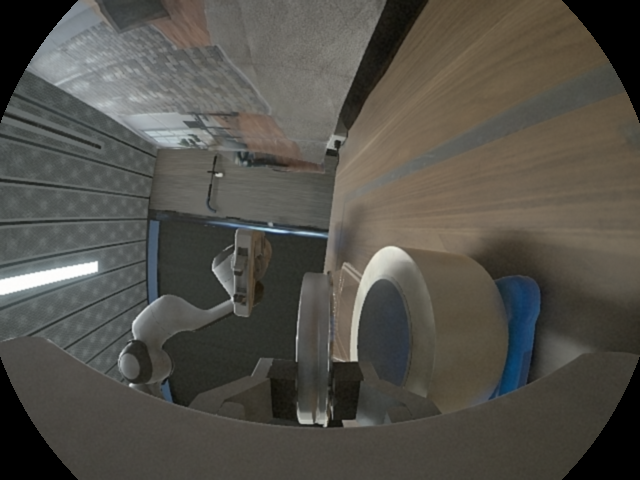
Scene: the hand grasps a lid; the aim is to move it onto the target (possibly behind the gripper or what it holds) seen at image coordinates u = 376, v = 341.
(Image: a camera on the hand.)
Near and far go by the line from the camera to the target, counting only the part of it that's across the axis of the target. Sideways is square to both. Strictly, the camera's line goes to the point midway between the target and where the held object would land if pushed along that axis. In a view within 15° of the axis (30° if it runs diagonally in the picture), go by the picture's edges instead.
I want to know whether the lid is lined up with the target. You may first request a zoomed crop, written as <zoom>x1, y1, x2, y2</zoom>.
<zoom>190, 110, 560, 480</zoom>
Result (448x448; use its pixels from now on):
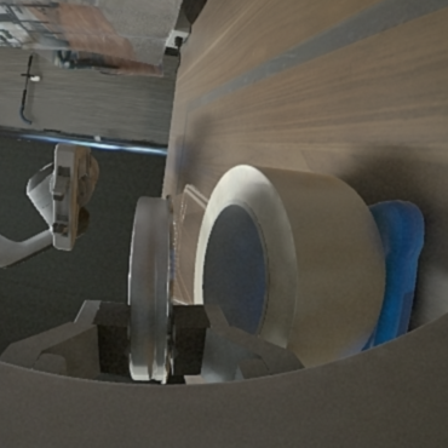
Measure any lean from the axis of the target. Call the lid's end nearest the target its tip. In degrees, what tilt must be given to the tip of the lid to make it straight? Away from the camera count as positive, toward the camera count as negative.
+7.6°
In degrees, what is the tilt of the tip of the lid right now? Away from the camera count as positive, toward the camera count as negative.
-7.6°
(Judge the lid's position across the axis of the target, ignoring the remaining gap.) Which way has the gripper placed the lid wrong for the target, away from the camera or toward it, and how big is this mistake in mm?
Toward the camera, 6 mm.
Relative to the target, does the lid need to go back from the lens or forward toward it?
Back from the lens, 6 mm.
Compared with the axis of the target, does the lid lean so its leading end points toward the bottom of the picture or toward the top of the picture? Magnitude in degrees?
Up, 1.1 degrees
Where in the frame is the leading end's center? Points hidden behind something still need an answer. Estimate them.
(167, 289)
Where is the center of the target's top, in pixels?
(226, 280)
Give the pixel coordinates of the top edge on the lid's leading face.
(169, 198)
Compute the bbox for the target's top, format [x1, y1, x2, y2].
[193, 164, 293, 396]
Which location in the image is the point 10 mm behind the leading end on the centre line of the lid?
(144, 288)
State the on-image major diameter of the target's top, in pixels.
232 px
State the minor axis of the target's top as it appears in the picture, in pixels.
100 px
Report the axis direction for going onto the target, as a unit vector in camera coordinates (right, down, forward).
[0.99, 0.11, 0.12]
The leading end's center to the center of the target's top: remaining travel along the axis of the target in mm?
31 mm
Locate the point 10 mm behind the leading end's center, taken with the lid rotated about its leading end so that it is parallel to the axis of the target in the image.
(145, 288)
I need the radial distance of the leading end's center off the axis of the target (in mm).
7 mm
